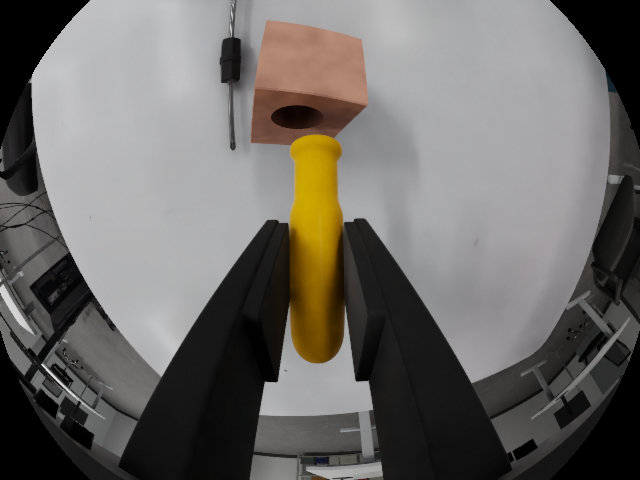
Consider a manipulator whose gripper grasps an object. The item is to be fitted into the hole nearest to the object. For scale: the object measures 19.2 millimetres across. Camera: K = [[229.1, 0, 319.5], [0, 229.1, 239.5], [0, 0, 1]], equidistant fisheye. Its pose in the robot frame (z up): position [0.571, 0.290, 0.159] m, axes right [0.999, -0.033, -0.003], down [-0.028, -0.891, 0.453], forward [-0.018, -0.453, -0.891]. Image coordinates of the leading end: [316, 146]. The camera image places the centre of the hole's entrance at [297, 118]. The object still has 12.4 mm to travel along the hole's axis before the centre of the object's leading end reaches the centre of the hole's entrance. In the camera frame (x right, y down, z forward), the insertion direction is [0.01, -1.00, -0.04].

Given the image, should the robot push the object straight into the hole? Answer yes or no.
No. Tilt the object's back end 10 degrees to the far side, pivoting on its leading end. Move the object 7.3 mm left. Then slide it straight in.
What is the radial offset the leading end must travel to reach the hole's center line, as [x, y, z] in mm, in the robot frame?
[-7.3, 0.3, 0.1]
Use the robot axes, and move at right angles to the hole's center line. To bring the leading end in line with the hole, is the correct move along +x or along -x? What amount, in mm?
7.3 mm -x
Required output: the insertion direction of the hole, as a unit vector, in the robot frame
[0.03, 0.91, -0.41]
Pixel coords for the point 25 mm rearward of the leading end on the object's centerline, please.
[316, 210]
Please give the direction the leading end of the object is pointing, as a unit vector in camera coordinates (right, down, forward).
[-0.01, -0.99, 0.13]
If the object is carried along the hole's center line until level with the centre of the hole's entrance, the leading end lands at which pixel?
[316, 118]
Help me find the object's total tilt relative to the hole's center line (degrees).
10
